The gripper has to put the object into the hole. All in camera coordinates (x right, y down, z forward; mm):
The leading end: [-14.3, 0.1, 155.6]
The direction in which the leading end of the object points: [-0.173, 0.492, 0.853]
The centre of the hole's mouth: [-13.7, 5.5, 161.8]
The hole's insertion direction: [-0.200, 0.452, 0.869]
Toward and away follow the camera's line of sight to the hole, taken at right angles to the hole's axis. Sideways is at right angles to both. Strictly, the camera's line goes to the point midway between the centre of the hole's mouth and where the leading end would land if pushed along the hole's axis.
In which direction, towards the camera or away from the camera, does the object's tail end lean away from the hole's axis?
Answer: away
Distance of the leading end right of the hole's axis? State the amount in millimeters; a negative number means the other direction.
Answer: -2.5
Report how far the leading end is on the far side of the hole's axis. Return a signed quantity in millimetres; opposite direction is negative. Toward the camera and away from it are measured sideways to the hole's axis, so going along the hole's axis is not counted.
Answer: 1.5
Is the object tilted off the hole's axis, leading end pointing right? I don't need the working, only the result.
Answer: yes
